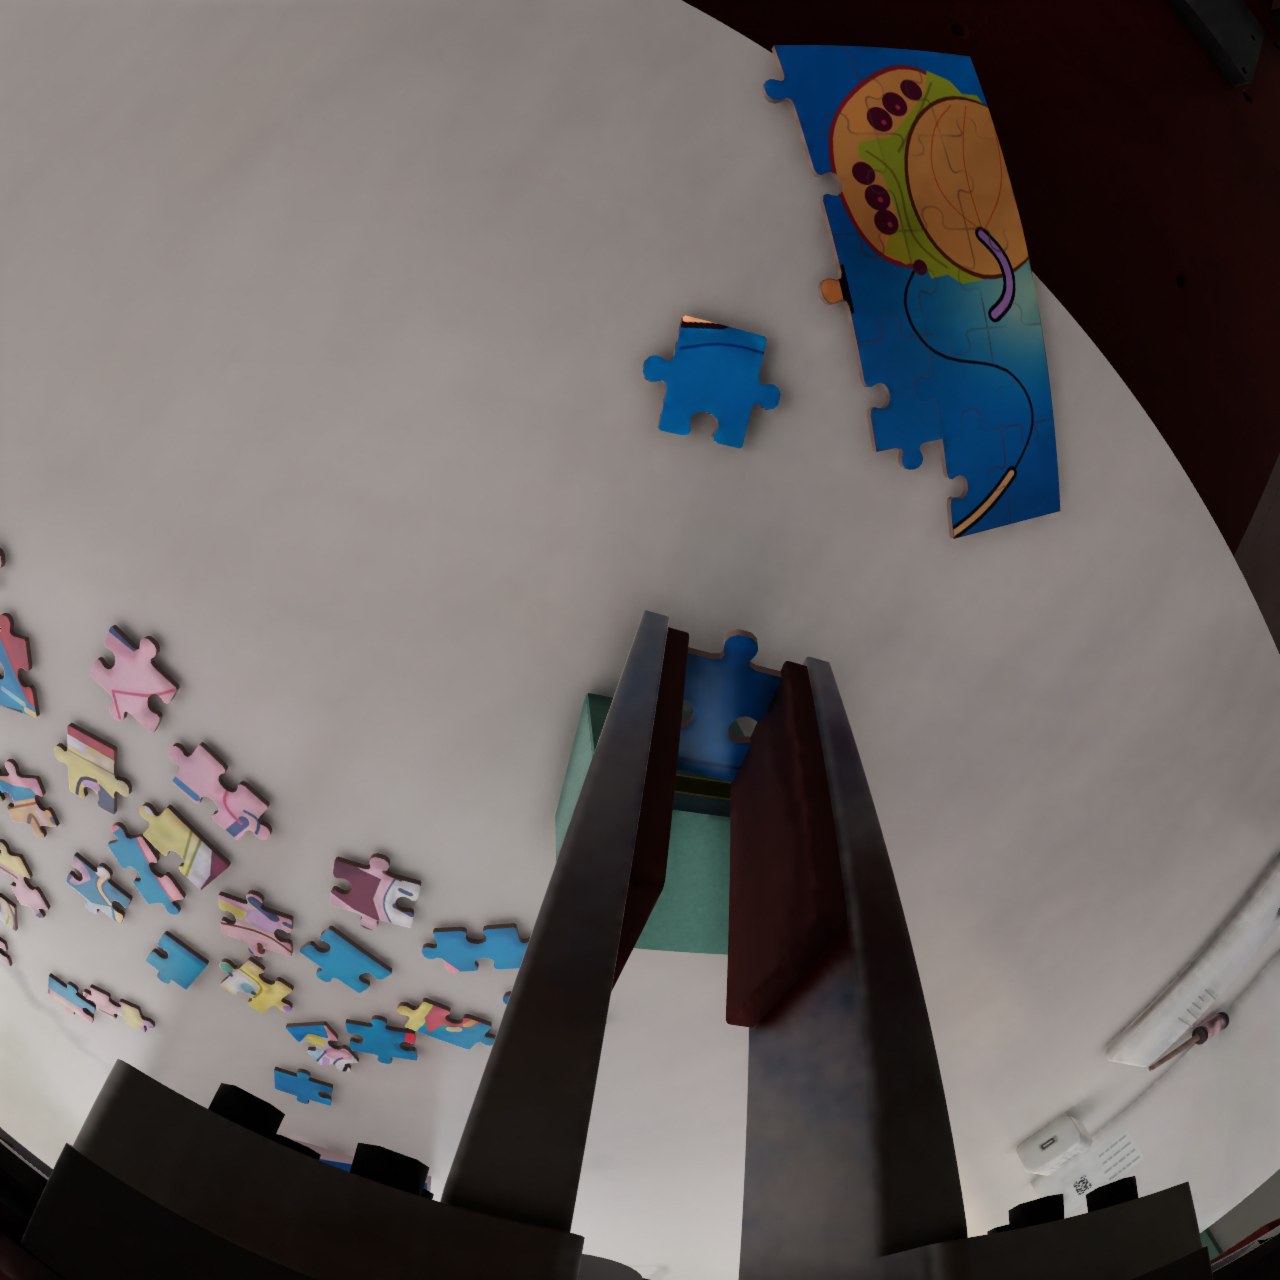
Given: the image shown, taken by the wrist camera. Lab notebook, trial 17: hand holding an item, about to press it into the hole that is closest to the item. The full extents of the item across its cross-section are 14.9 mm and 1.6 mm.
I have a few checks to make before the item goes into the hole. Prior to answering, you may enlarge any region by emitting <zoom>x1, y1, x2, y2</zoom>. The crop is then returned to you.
<zoom>440, 580, 790, 930</zoom>
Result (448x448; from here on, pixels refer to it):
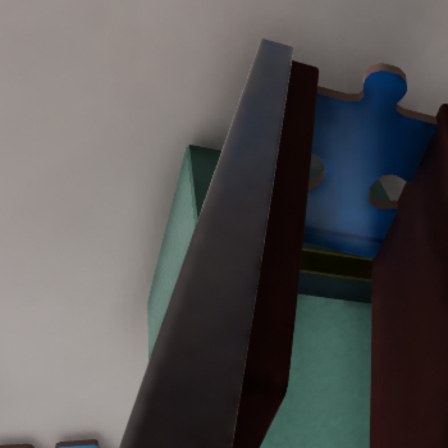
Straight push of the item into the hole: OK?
No. Tilt the item's back end 3 degrees left and 14 degrees to the far side, pivoting on its leading end. Turn it 9 degrees counterclockwise, as seen from its back end. Shift the item 1.9 mm to the far side. Then guide it straight in.
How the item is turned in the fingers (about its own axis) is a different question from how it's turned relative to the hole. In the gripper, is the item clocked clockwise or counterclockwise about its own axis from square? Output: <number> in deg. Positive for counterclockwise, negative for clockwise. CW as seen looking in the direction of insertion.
1
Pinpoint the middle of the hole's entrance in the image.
[314, 261]
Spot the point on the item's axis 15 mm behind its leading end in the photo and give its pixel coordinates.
[360, 144]
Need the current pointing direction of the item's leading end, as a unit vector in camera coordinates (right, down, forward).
[-0.24, 0.81, 0.53]
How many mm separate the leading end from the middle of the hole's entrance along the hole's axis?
3.8 mm
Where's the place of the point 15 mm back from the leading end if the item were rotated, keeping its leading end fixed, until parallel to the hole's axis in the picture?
[359, 128]
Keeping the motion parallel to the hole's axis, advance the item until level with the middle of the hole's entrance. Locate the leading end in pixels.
[311, 268]
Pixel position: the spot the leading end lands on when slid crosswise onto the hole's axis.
[323, 235]
